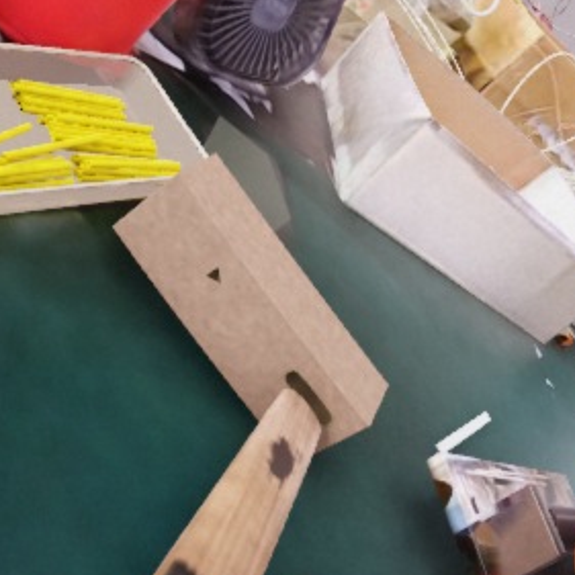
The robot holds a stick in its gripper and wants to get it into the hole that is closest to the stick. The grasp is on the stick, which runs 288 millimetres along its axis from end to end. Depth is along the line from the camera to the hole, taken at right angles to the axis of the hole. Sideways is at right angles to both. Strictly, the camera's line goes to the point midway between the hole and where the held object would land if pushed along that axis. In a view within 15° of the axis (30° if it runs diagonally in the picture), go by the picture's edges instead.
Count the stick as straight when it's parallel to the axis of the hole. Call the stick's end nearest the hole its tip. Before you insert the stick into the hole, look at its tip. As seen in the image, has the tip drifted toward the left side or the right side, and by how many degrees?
The left side, 2 degrees
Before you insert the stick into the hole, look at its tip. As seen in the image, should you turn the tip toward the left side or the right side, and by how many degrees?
The right side, 2 degrees
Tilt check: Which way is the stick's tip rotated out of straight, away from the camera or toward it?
The tip is rotated 3° away from the camera.
